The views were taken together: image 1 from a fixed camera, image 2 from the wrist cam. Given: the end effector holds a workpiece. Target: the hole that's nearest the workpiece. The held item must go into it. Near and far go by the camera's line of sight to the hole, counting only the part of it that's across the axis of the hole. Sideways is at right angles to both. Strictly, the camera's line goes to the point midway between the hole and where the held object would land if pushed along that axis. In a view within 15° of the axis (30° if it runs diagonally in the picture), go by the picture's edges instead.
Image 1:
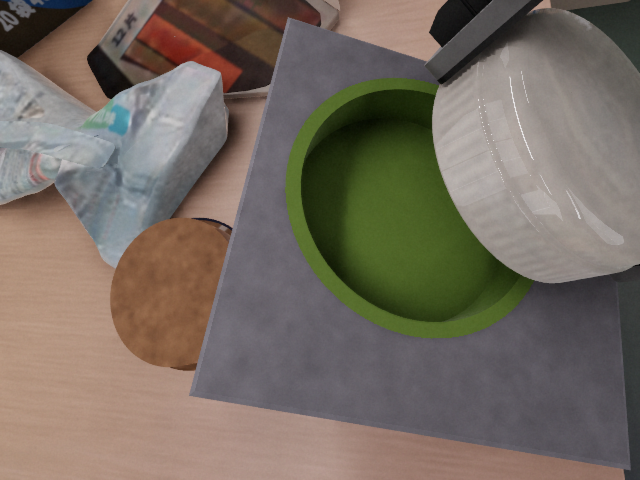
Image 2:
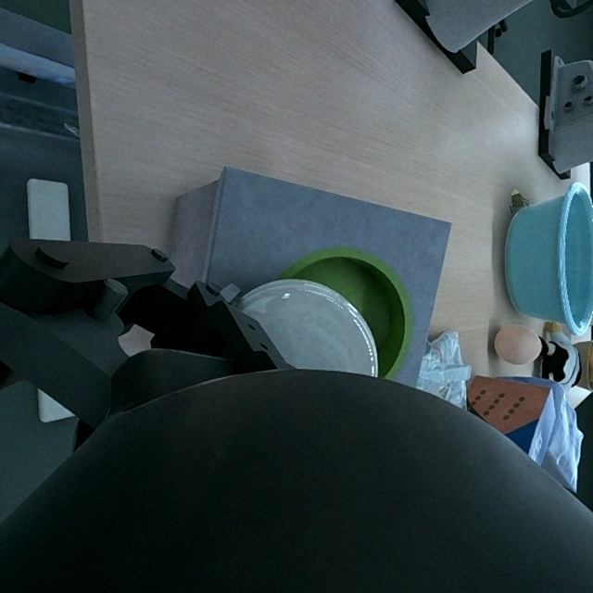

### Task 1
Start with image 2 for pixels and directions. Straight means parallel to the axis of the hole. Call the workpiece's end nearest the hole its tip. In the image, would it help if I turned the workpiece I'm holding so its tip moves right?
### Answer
No
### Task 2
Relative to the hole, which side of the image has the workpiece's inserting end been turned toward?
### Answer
Right
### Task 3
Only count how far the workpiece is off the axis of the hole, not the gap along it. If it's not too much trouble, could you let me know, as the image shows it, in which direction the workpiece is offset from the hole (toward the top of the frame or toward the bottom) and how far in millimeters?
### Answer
Toward the bottom of the frame, 7.1 mm
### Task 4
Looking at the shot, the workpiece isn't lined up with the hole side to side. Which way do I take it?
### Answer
Right
